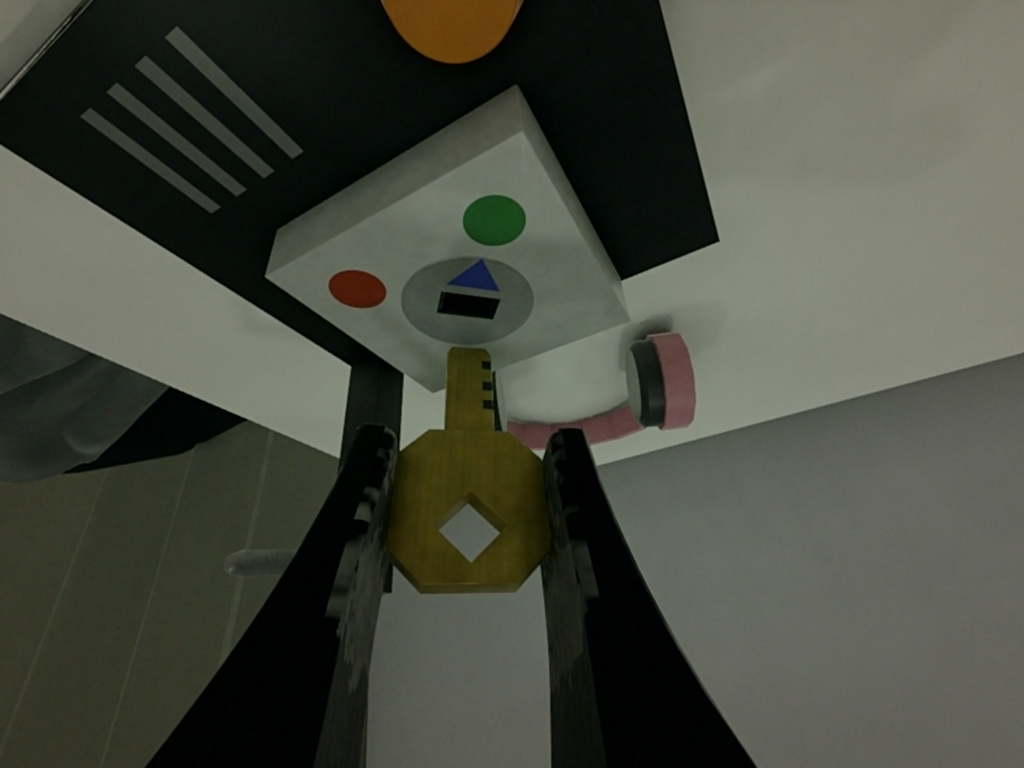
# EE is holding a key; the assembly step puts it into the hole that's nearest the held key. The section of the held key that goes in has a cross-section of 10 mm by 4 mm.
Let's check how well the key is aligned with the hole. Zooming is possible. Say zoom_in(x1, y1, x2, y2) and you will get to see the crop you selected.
zoom_in(330, 180, 650, 500)
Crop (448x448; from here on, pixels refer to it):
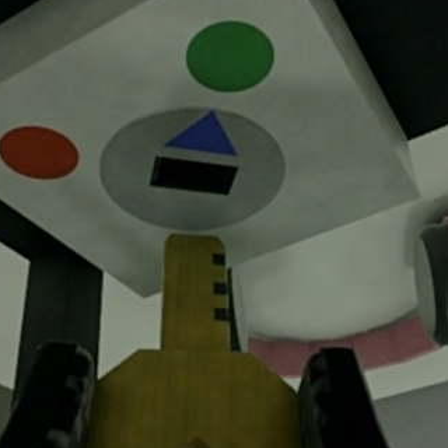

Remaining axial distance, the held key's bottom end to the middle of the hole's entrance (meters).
0.006 m

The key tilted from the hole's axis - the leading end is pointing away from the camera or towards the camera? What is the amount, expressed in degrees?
7 degrees away

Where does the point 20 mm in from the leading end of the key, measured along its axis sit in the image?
x=194, y=336

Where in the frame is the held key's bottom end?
x=193, y=237

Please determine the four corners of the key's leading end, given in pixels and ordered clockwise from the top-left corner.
x=167, y=229, x=221, y=233, x=219, y=245, x=166, y=242

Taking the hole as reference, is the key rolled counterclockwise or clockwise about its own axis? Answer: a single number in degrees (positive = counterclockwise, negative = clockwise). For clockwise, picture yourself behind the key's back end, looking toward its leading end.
6

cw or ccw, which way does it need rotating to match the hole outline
cw

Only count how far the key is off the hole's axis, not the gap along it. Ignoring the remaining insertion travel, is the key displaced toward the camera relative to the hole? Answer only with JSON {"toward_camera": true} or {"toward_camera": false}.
{"toward_camera": false}

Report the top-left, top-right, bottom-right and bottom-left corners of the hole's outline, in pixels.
x=159, y=159, x=234, y=168, x=225, y=192, x=153, y=184

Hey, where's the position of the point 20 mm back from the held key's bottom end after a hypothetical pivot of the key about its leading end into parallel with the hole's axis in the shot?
x=196, y=345

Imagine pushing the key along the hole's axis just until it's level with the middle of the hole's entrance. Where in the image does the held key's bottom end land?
x=192, y=207

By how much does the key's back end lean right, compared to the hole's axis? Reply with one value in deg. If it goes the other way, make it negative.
-1

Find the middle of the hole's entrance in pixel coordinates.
x=193, y=176

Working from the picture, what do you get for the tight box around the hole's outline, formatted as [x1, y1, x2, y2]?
[153, 159, 234, 192]

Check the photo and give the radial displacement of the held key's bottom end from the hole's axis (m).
0.008
